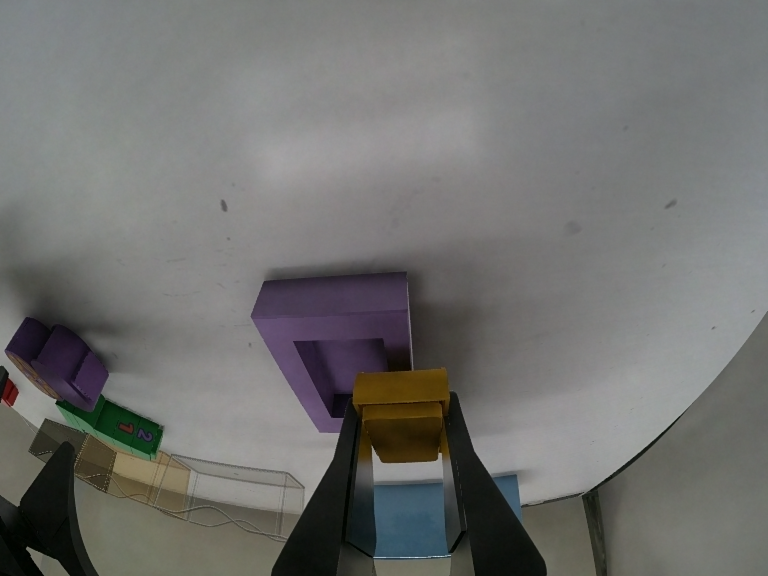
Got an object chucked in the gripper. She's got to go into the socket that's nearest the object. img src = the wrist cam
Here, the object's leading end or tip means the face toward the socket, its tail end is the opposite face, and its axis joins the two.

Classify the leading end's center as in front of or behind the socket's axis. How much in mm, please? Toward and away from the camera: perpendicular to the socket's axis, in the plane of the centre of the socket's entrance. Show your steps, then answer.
Leading end at (405, 392), socket at (352, 386)
Gap along the axis ≈ 1.3 mm
Pushed straight in, it lands at (405, 389)
Its miss has a component of 1.7 px away from the viewer
Scale that way ≈ 1.15 px/mm
Offset = 1.7 / 1.15 = 1.5 mm
Answer: Behind, 1.5 mm

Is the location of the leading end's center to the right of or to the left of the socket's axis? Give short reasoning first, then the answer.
Leading end at (405, 392), socket at (352, 386)
Gap along the axis ≈ 1.3 mm
Pushed straight in, it lands at (405, 389)
Its miss has a component of 53.2 px to the right
Scale that way ≈ 2.34 px/mm
Offset = 53.2 / 2.34 = 22.7 mm
Answer: Right

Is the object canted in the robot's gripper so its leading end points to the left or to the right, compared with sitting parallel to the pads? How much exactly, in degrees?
0 degrees

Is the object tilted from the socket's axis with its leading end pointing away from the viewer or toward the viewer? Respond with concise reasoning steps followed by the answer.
Leading end at (405, 392)
20 mm back along its center line: (406, 435)
If it were straight, that would be at (405, 434)
The difference has a component of 0.9 px away from the viewer
At about 0.94 px/mm, that's 0.9 / 0.94 = 1.0 mm
Its tail end leans asin(1.0 / 20) = 3° that way, so its leading end points toward the viewer
Answer: Toward

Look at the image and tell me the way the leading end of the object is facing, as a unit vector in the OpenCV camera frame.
[0.01, -0.72, 0.69]
